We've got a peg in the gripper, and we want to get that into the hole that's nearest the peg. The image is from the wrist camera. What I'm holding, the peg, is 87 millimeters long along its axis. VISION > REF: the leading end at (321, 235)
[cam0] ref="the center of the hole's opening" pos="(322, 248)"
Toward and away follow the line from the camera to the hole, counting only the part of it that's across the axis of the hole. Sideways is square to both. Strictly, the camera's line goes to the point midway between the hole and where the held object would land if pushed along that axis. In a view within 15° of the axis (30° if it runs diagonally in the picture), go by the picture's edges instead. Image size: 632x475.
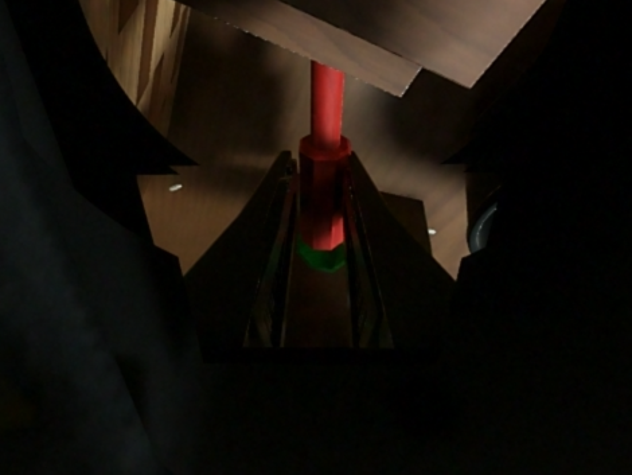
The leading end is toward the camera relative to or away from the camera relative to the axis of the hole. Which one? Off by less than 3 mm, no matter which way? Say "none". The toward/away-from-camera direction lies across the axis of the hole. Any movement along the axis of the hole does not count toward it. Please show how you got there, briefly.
Leading end at (321, 235), hole at (322, 248)
Gap along the axis ≈ 7.1 mm
Pushed straight in, it lands at (316, 247)
Its miss has a component of 2.1 px toward the camera
Scale that way ≈ 2.25 px/mm
Offset = 2.1 / 2.25 = 0.9 mm
Final answer: none
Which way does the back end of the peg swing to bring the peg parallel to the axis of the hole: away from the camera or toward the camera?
Toward
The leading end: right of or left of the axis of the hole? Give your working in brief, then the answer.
Leading end at (321, 235), hole at (322, 248)
Gap along the axis ≈ 7.1 mm
Pushed straight in, it lands at (316, 247)
Its miss has a component of 6.1 px left
Scale that way ≈ 2.86 px/mm
Offset = 6.1 / 2.86 = 2.1 mm
Final answer: Left
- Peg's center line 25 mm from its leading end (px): (323, 175)
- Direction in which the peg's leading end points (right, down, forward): [0.00, 0.71, 0.71]
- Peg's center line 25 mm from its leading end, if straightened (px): (346, 185)
